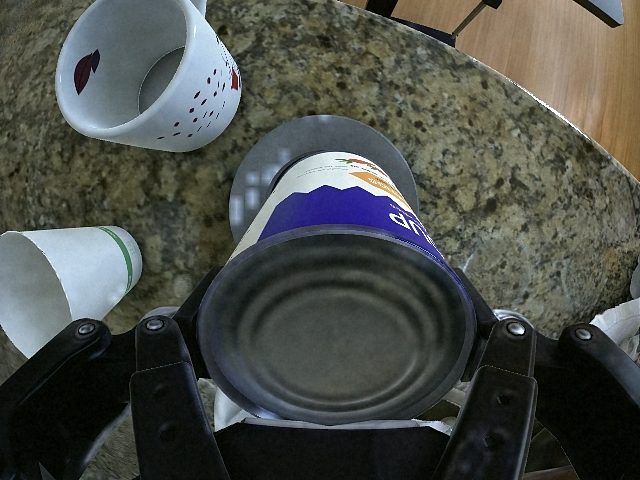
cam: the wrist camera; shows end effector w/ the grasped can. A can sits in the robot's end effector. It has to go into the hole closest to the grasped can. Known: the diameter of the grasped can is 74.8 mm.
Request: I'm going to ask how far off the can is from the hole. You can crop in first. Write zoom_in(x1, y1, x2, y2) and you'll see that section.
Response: zoom_in(190, 60, 510, 380)
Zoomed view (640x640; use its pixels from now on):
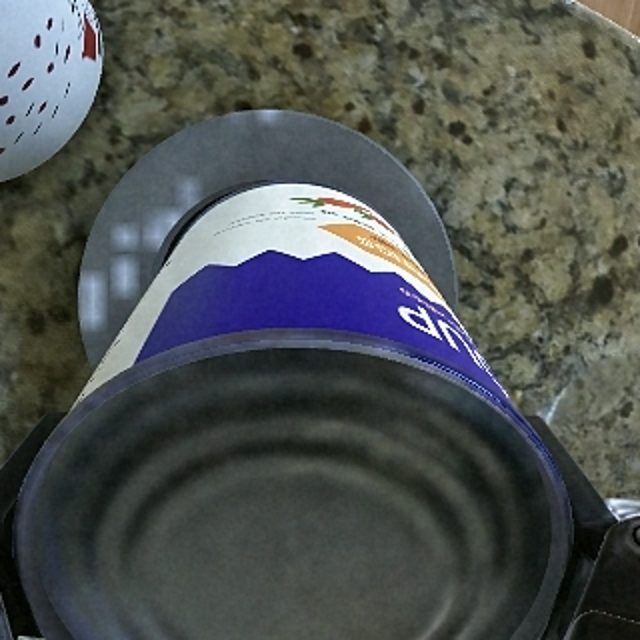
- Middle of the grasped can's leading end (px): (291, 312)
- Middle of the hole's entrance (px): (270, 304)
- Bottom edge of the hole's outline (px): (269, 423)
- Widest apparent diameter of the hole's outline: 245 px
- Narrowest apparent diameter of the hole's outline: 242 px
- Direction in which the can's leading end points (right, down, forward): [0.04, -0.41, 0.91]
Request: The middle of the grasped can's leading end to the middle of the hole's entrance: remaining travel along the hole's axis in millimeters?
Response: Hard to tell from nearly end-on: probably 11 to 33 mm. A look from the side would settle it.
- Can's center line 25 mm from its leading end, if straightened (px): (298, 323)
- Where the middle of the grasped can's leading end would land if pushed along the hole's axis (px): (286, 302)
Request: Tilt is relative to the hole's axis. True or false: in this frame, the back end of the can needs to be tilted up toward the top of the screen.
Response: True
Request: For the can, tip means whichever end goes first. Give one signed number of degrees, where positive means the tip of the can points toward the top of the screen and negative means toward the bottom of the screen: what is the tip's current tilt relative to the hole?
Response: 13
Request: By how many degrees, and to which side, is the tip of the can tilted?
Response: 4° to the right
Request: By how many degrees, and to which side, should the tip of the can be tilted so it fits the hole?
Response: 4° to the left
